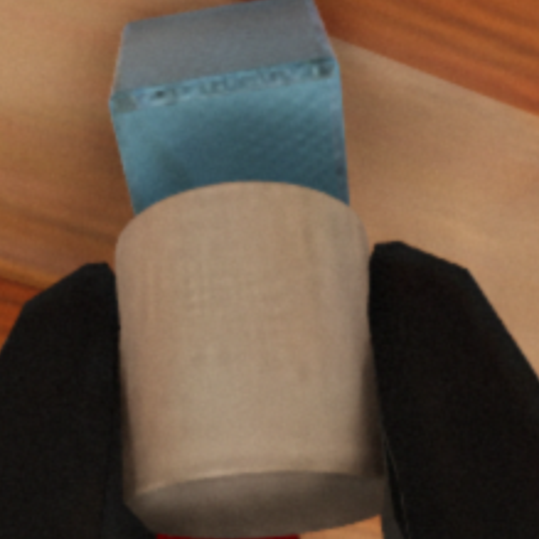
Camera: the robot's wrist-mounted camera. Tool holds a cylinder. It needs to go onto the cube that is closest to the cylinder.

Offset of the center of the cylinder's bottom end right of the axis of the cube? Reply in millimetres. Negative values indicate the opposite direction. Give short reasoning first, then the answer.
Leading end at [240, 247], cube at [239, 189]
Gap along the axis ≈ 14.2 mm
Pushed straight on, it lands at [234, 187]
Its miss has a component of 4.4 px left
Scale that way ≈ 7.68 px/mm
Offset = 4.4 / 7.68 = 0.6 mm
=> -0.6
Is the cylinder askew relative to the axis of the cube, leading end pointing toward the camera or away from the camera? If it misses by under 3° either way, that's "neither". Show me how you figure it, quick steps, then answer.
If it were straight, the cylinder would be seen about 34° from end-on
It's seen about 61° from end-on
Its tail end leans 61 - 34 = 27° away from the camera, so its leading end points toward the camera
=> toward
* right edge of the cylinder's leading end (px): [366, 237]
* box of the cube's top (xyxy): [103, 61, 358, 299]
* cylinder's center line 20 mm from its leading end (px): [252, 412]
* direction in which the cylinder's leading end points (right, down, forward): [-0.05, -0.87, 0.49]
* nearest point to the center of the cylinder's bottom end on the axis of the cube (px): [246, 250]
